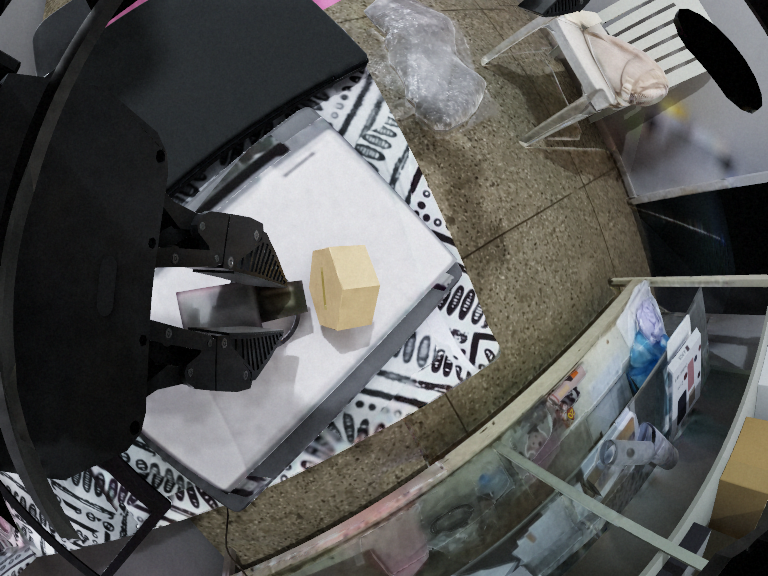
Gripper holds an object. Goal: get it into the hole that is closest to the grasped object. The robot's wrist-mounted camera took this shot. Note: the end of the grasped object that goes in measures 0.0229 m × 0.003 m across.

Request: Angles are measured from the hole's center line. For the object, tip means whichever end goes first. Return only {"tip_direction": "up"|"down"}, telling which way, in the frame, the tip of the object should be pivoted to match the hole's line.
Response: {"tip_direction": "down"}
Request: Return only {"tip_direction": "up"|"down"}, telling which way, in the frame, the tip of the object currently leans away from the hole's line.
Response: {"tip_direction": "up"}
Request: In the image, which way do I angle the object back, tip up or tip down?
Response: Tip down
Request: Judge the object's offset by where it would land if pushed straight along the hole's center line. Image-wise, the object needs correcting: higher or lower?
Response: Higher
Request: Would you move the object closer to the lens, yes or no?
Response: Yes
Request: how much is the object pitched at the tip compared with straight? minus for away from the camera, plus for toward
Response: -7°
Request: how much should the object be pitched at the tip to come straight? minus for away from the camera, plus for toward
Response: +7°
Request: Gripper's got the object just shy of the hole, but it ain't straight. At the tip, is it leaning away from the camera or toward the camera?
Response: Away
